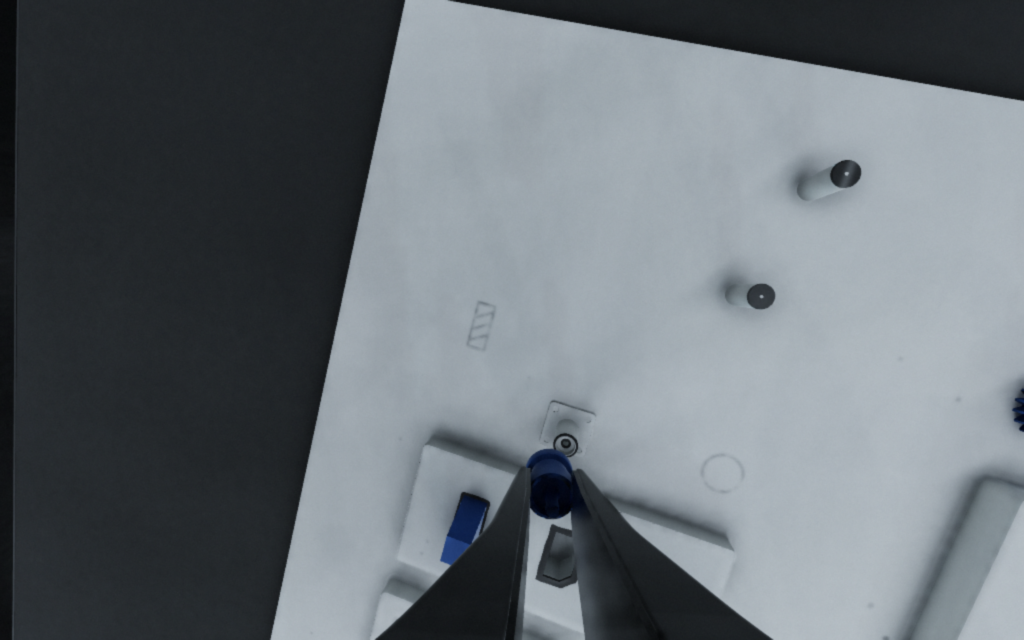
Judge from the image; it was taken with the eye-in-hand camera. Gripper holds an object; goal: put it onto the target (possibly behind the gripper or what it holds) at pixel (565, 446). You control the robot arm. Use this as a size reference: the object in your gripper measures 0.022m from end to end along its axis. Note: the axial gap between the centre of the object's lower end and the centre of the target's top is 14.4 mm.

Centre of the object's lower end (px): [548, 470]
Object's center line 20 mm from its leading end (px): [552, 508]
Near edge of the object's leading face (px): [551, 448]
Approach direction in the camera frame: [0.17, -0.09, 0.98]
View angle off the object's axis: 27°
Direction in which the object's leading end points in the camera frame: [0.05, -0.11, 0.99]
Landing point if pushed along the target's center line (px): [552, 451]
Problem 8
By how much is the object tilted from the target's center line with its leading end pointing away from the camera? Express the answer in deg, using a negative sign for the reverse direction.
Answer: 0
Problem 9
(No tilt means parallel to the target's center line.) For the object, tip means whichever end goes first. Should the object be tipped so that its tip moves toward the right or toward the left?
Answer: Its tip should move toward the right.
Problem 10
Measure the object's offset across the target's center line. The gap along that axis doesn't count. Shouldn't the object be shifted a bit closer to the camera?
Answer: Yes
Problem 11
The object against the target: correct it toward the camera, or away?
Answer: toward the camera
